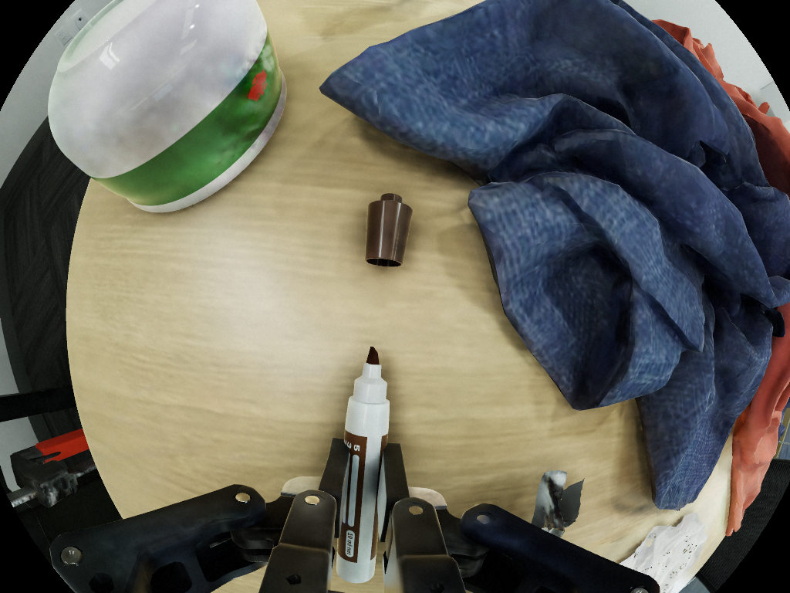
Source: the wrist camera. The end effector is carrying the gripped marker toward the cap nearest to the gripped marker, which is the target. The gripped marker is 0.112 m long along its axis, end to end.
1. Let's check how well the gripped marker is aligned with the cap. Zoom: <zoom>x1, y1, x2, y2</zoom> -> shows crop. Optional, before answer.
<zoom>250, 230, 460, 440</zoom>
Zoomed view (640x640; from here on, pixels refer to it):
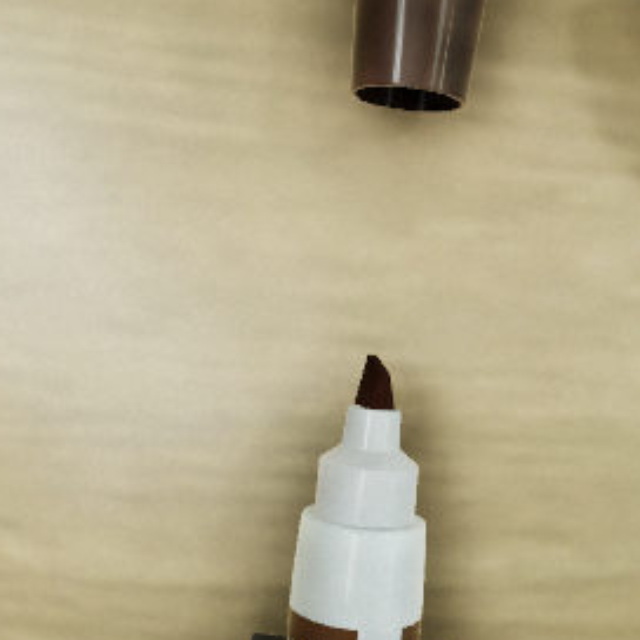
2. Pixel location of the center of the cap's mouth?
[408, 99]
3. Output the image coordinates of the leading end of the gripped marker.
[377, 355]
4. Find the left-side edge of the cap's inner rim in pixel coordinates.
[354, 93]
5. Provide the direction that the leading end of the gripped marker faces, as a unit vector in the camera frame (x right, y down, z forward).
[0.10, -0.99, 0.12]
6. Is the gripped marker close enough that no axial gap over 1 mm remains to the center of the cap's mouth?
No
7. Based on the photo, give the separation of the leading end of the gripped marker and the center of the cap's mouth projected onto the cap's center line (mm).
33.3 mm
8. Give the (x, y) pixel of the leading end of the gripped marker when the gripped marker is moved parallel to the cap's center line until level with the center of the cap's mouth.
[407, 96]
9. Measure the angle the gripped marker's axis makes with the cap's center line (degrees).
1 deg
